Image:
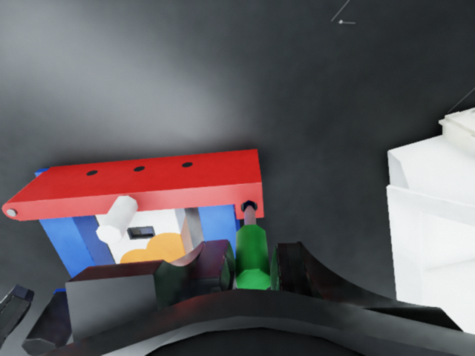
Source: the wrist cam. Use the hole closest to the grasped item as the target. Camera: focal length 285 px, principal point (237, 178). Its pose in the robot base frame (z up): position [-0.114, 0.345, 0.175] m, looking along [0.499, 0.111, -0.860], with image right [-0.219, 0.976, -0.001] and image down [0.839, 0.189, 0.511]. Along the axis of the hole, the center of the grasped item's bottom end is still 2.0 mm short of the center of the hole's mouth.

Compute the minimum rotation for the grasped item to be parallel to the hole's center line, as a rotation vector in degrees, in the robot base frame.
[-1, 3, 0]
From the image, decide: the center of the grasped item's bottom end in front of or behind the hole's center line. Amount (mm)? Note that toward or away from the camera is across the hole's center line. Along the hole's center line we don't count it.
in front, 1.7 mm
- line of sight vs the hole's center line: 37°
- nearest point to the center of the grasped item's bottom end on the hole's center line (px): (249, 209)
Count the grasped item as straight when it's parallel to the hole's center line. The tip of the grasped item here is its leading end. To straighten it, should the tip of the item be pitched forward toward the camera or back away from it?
The tip should be pitched forward toward the camera.
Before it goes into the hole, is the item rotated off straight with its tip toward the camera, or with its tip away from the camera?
It's rotated with its tip away from the camera.
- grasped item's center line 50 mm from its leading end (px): (252, 276)
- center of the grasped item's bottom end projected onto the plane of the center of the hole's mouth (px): (249, 205)
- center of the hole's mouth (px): (249, 207)
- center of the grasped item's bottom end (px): (249, 207)
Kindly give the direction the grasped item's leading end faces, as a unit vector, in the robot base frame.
[0.04, 0.02, -1.00]
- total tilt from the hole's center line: 3°
